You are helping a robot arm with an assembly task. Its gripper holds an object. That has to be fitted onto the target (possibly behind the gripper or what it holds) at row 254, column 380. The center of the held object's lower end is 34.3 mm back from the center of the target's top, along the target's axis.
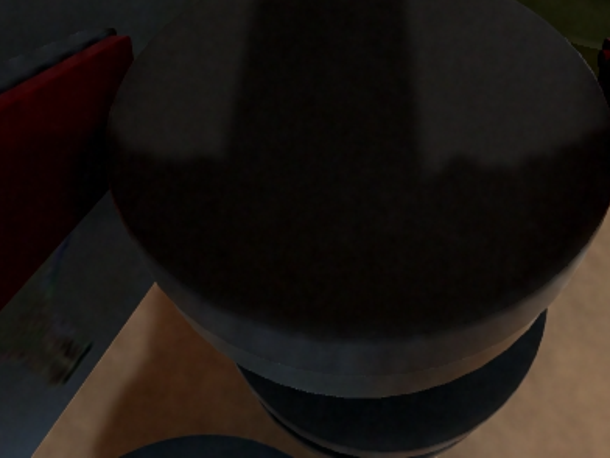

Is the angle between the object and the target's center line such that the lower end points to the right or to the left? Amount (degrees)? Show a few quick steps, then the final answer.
Lower end at [357, 181]
20 mm back along its center line: [358, 108]
If it were straight, that would be at [359, 121]
The difference has a component of 2.7 px to the left
At about 6.11 px/mm, that's 2.7 / 6.11 = 0.4 mm
Its top leans asin(0.4 / 20) = 1° that way, so its lower end points to the right
Answer: Right, 1°

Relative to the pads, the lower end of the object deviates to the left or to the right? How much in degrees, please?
Left, 1°

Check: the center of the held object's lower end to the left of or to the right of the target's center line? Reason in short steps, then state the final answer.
Lower end at [357, 181], target at [380, 254]
Gap along the axis ≈ 34.3 mm
Pushed straight on, it lands at [354, 252]
Its miss has a component of 26.1 px to the left
Scale that way ≈ 4.24 px/mm
Offset = 26.1 / 4.24 = 6.2 mm
Answer: Left

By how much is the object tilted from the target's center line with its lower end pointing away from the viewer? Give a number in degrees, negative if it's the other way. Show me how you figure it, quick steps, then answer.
Lower end at [357, 181]
20 mm back along its center line: [358, 108]
If it were straight, that would be at [359, 121]
The difference has a component of 13.8 px away from the viewer
At about 5.0 px/mm, that's 13.8 / 5.0 = 2.8 mm
Its top leans asin(2.8 / 20) = 8° that way, so its lower end points toward the viewer
Answer: -8

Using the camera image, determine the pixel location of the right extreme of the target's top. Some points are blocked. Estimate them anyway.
[549, 272]

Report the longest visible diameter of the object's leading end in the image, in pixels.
416 px

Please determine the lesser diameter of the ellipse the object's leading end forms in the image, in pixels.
348 px

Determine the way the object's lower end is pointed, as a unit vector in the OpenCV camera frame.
[0.01, 0.72, 0.69]

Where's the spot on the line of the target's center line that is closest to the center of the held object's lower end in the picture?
[389, 183]
